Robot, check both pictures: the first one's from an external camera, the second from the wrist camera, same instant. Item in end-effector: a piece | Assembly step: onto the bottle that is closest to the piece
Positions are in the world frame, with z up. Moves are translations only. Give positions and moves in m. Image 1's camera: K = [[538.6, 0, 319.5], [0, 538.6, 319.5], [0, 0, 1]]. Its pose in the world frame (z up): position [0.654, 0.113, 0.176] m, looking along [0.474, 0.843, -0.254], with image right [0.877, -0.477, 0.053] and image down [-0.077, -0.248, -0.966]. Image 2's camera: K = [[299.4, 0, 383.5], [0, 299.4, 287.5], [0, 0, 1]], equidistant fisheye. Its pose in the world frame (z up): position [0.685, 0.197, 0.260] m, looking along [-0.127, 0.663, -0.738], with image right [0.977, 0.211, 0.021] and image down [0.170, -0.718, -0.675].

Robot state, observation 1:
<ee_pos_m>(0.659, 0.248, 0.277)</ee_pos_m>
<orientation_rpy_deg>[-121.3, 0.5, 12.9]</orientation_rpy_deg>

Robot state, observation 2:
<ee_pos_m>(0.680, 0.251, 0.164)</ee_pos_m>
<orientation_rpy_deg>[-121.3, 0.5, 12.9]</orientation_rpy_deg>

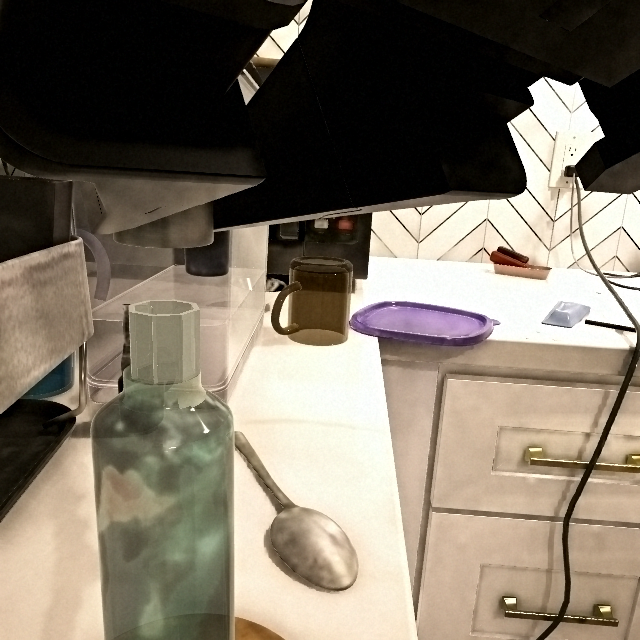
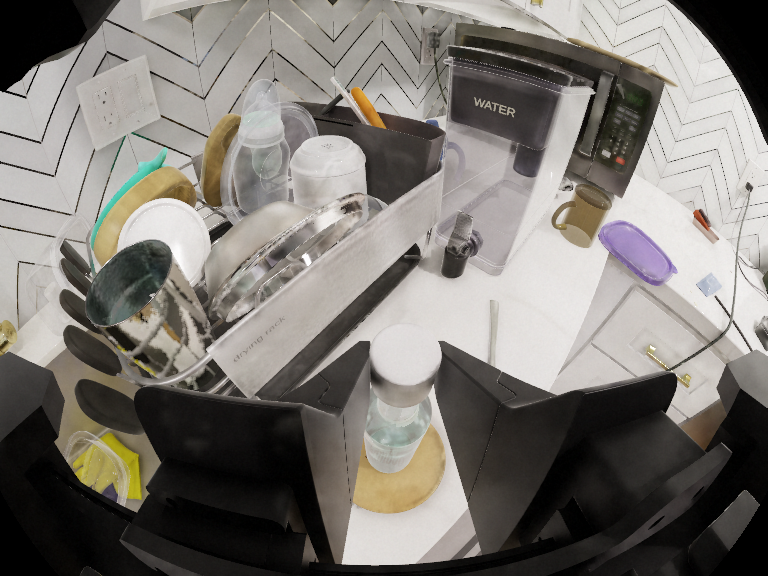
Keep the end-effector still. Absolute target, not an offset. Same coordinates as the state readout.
(0.680, 0.251, 0.164)
